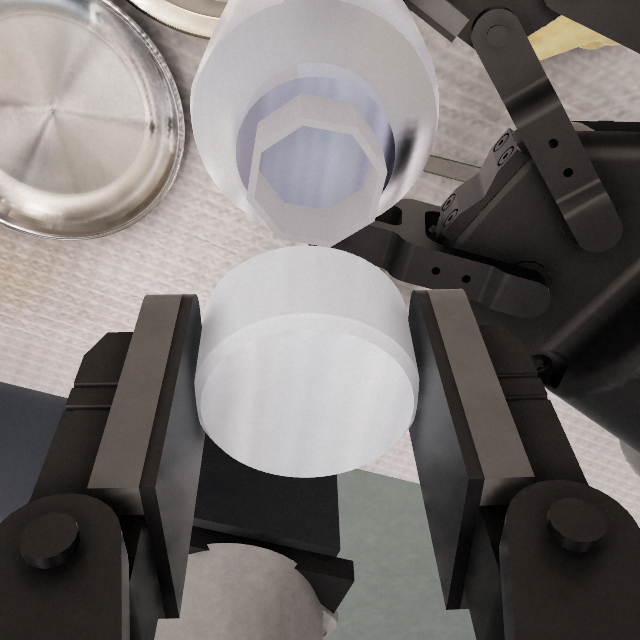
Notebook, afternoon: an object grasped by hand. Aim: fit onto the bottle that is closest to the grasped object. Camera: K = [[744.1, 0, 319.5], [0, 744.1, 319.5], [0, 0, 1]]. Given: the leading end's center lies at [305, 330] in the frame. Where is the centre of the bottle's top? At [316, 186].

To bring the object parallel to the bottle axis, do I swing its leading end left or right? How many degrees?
1 degree right
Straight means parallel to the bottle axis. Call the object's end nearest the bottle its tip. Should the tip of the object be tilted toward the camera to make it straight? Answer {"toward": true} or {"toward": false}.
{"toward": false}
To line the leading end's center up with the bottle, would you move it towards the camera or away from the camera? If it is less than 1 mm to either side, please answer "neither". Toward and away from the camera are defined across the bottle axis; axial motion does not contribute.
towards
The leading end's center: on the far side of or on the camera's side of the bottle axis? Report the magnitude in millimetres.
9 mm to the far side
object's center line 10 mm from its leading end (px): [306, 375]
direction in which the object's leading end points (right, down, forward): [-0.03, -0.64, 0.77]
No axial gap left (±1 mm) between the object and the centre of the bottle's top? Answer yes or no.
no
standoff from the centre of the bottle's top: 32 mm
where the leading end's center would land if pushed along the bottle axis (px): [305, 229]
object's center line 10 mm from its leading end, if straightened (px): [305, 372]
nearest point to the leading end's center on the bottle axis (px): [319, 281]
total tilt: 4 degrees
